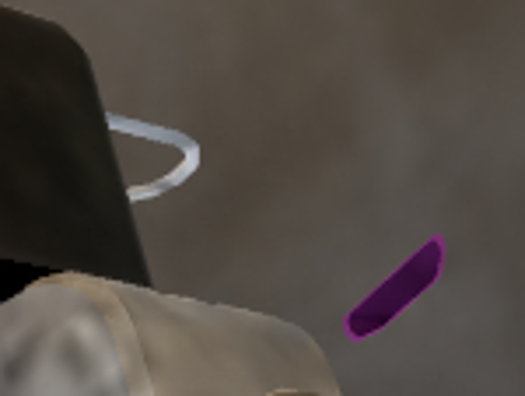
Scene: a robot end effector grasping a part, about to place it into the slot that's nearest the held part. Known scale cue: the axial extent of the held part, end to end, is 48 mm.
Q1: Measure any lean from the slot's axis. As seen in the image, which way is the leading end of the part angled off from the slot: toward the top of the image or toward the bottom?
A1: bottom

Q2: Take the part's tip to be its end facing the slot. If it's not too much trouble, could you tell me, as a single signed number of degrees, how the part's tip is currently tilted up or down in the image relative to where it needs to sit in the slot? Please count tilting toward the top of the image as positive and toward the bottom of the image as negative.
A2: -7°

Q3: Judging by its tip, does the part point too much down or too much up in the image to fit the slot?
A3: down

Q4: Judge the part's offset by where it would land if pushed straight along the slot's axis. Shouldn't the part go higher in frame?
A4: No

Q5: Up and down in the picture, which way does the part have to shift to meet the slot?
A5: Down

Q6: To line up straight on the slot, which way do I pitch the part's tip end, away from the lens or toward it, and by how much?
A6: Toward the lens, 7°

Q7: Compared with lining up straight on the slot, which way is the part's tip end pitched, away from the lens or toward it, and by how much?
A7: Away from the lens, 7°

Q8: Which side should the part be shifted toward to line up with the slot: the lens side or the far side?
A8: the lens side

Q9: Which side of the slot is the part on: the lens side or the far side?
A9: the far side
